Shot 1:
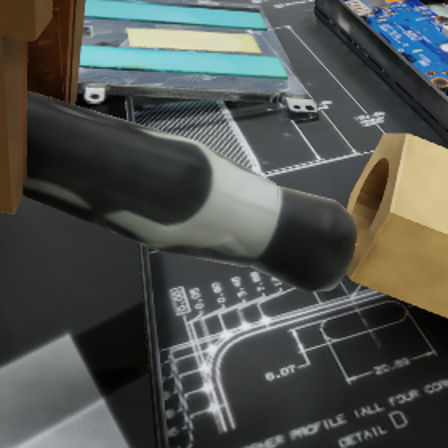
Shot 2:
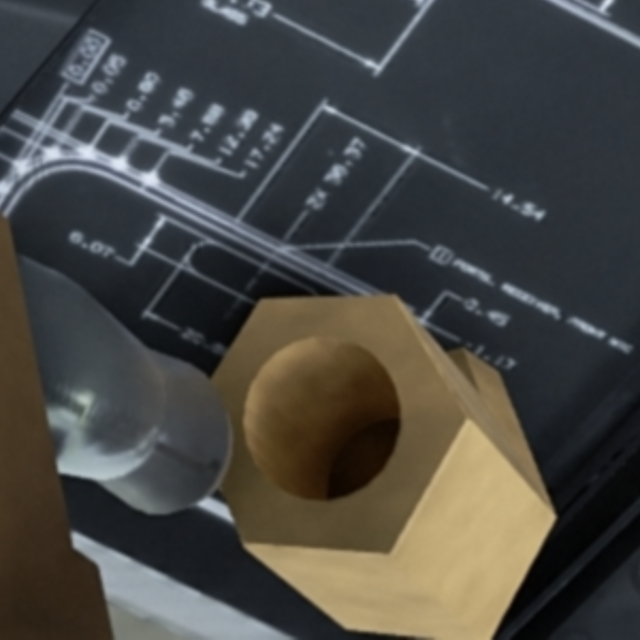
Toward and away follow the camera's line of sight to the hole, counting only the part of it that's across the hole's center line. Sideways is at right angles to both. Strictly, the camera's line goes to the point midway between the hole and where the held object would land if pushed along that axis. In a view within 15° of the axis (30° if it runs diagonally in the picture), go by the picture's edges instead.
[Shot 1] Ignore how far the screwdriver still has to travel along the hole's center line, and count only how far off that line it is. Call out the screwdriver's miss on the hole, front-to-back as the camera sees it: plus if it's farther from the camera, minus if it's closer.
-12.6 mm
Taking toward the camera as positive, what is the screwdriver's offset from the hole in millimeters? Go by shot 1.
12.6 mm
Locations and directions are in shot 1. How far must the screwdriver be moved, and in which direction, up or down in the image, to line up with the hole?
11.9 mm up
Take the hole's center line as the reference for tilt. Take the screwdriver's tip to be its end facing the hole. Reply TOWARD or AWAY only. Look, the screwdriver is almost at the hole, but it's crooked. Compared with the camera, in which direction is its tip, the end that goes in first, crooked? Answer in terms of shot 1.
AWAY
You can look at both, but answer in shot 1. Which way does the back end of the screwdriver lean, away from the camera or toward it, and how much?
Toward the camera, 7.6 degrees.
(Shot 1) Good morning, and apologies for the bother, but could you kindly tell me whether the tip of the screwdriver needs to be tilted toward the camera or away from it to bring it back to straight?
Toward
